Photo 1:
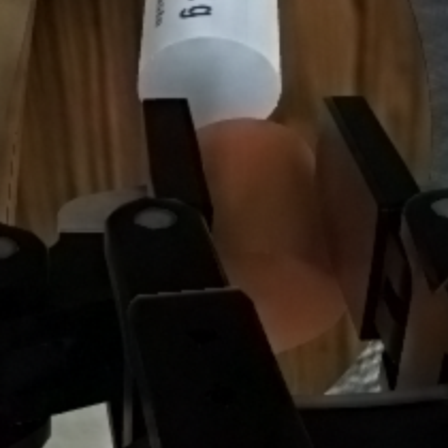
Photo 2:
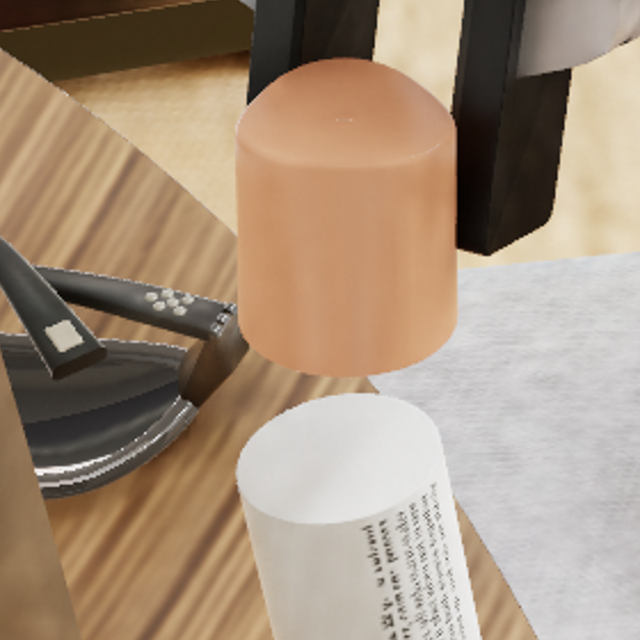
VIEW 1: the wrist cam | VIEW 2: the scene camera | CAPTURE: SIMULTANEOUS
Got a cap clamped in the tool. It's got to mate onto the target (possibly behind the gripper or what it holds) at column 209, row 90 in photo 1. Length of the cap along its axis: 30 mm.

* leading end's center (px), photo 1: [236, 179]
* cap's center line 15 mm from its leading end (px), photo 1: [246, 241]
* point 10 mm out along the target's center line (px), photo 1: [207, 129]
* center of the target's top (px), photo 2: [338, 457]
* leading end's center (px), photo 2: [348, 317]
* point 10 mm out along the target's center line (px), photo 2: [324, 396]
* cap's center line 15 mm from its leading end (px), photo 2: [346, 216]
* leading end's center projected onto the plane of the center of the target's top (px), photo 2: [378, 457]
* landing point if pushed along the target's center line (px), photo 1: [237, 86]
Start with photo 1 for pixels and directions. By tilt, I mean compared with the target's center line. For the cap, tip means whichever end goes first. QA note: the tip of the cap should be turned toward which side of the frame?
Right
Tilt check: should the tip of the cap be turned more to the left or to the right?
right
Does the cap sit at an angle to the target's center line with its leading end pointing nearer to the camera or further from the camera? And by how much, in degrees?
6° further
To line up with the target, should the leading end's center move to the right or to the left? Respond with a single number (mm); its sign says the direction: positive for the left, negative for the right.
5.3
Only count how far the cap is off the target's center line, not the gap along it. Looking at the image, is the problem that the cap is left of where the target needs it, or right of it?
It's right of it.
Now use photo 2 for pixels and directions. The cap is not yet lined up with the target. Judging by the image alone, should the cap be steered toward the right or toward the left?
Toward the left
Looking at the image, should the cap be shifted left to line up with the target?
Yes
